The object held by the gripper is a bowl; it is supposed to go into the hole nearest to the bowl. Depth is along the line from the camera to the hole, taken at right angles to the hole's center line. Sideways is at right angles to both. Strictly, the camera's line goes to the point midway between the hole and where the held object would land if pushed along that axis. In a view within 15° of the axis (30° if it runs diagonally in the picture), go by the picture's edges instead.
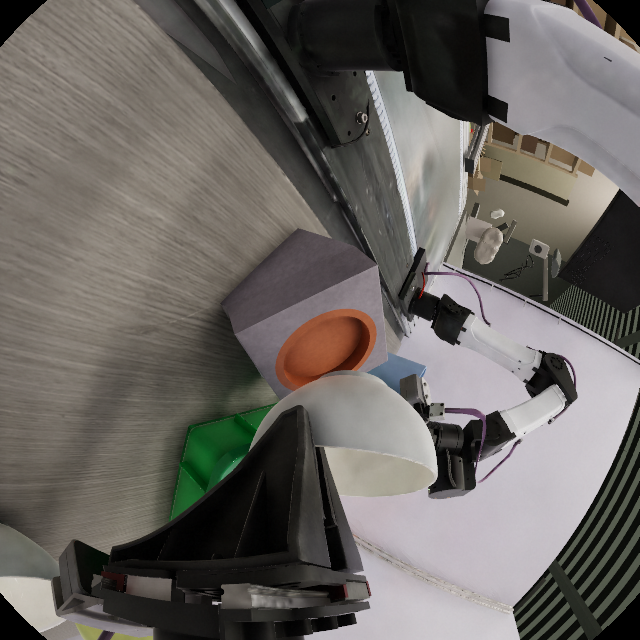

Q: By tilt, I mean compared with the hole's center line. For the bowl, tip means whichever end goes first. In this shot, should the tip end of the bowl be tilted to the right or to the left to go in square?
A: It should be tilted to the left.
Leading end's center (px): (351, 391)
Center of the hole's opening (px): (328, 355)
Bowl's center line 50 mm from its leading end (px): (343, 454)
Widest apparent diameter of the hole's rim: 95 px
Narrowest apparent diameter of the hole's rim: 58 px
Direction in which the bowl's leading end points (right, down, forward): [0.17, -0.70, 0.70]
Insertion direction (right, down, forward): [-0.41, -0.59, 0.70]
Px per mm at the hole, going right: 1.2
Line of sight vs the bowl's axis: 59°
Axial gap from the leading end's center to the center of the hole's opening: 40.5 mm
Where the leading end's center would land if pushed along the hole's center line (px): (328, 355)
